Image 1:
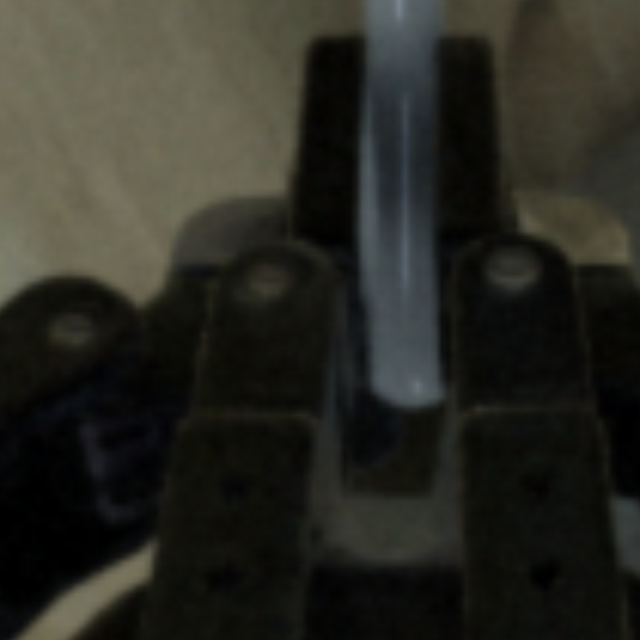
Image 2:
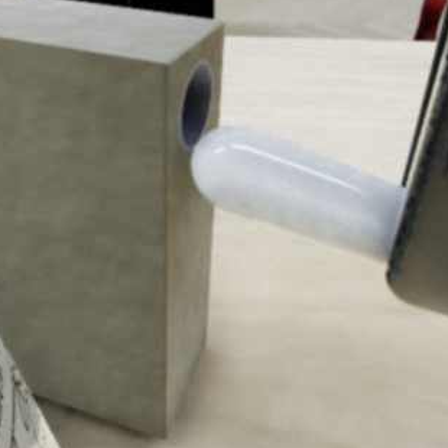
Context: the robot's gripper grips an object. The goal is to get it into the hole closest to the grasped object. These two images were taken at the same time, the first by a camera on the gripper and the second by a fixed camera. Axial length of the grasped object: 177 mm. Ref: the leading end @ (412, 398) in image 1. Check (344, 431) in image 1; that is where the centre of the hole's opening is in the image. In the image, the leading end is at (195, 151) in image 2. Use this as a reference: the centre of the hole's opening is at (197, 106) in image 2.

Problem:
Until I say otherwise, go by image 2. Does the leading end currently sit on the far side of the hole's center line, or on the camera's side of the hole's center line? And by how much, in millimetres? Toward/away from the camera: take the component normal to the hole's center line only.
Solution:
camera's side, 6.0 mm

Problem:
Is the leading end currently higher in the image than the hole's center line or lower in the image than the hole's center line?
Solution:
lower

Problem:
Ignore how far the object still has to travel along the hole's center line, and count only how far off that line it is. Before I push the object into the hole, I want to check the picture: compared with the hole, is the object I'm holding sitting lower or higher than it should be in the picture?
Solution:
lower

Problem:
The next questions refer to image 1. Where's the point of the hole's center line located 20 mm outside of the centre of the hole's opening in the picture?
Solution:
(324, 316)

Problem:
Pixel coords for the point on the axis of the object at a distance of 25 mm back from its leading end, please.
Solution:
(409, 233)

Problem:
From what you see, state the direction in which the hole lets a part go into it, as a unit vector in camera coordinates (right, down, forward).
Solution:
[0.11, 0.82, 0.56]

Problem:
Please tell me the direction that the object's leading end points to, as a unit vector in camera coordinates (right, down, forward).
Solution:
[0.03, 0.89, 0.46]

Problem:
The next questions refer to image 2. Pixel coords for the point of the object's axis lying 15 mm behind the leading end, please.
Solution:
(289, 186)

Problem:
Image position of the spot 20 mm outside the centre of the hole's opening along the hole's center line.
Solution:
(320, 128)

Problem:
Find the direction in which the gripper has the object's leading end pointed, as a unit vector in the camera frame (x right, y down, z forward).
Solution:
[-0.92, -0.33, 0.22]

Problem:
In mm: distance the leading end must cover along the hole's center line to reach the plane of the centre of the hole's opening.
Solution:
2.8 mm

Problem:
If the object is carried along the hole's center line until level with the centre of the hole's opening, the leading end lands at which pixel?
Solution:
(177, 148)

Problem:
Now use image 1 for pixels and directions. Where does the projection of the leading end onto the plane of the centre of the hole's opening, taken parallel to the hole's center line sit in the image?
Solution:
(414, 414)

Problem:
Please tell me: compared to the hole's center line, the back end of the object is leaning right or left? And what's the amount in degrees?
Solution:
right, 6 degrees

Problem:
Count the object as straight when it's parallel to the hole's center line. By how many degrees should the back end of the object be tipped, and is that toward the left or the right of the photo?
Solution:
6°, toward the left.
